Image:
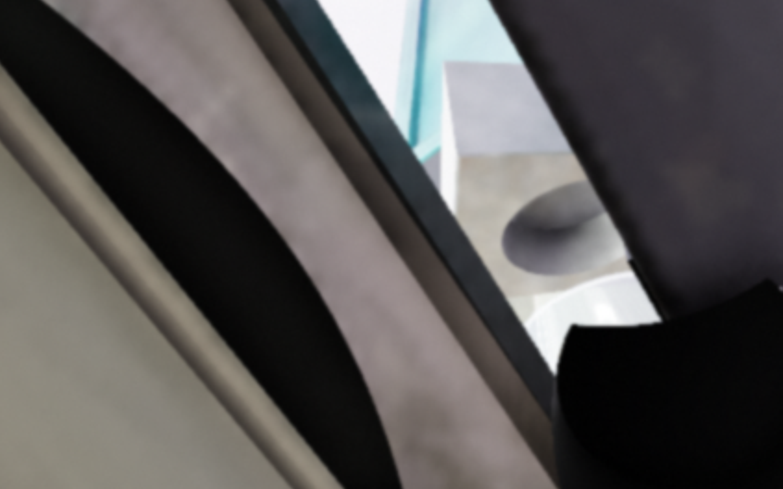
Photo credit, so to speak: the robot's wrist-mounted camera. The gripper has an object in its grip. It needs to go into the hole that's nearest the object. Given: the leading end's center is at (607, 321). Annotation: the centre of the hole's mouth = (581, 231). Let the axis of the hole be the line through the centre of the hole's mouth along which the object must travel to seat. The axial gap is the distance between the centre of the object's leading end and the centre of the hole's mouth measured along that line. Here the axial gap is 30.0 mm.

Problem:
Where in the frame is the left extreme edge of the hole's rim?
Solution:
(504, 255)

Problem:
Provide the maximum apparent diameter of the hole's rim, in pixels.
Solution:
160

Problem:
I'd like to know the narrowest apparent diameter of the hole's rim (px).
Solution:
89

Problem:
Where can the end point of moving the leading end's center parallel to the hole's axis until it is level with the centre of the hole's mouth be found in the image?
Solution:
(575, 213)

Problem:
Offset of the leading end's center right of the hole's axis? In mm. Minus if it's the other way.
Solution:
-0.2

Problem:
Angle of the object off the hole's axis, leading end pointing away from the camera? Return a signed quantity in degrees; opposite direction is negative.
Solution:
1

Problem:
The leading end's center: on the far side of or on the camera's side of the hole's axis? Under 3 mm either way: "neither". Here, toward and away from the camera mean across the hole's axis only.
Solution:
camera's side

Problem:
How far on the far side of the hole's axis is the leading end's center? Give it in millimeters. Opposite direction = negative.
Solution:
-8.7
